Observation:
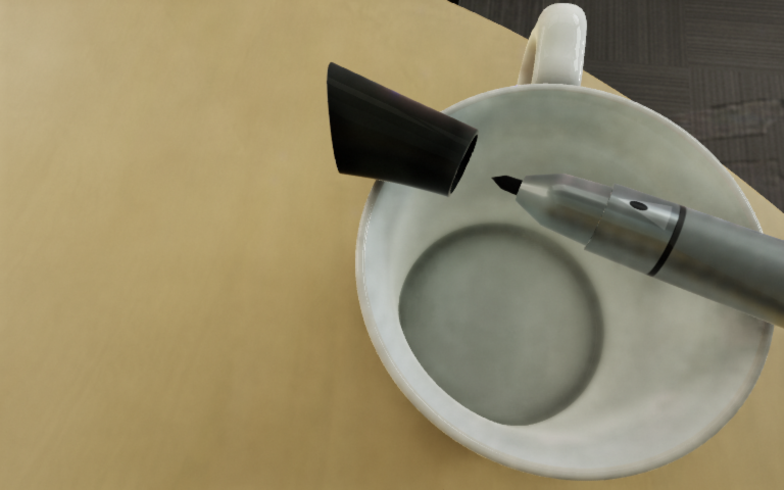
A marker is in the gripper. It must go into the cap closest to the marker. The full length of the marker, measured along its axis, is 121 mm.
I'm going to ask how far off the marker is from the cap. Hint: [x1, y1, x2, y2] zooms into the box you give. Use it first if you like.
[410, 60, 620, 270]
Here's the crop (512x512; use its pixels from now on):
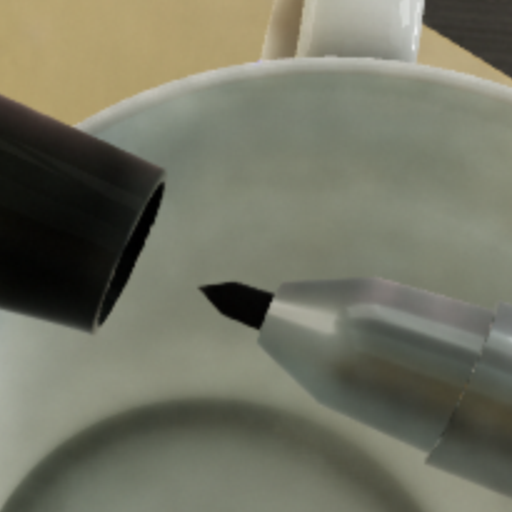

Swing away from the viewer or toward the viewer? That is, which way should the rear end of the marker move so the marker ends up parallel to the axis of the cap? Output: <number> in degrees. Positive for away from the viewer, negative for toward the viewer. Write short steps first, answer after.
Leading end at [196, 286]
20 mm back along its center line: [414, 366]
If it were straight, that would be at [405, 379]
The difference has a component of 3.3 px toward the viewer
At about 1.53 px/mm, that's 3.3 / 1.53 = 2.2 mm
Its rear end leans asin(2.2 / 20) = 6° that way, so its leading end points away from the viewer
Final answer: 6

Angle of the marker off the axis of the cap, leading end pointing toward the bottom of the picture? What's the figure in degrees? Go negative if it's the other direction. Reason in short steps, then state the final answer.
Leading end at [196, 286]
20 mm back along its center line: [414, 366]
If it were straight, that would be at [405, 379]
The difference has a component of 15.9 px toward the top of the picture
At about 11.77 px/mm, that's 15.9 / 11.77 = 1.4 mm
Its rear end leans asin(1.4 / 20) = 4° that way, so its leading end points toward the bottom of the picture
Final answer: 4
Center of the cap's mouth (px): [130, 254]
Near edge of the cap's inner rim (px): [121, 250]
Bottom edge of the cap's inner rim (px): [97, 325]
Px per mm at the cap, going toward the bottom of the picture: 11.3
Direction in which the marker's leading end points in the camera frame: [-0.88, -0.38, 0.29]
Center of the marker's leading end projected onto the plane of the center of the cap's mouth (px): [131, 257]
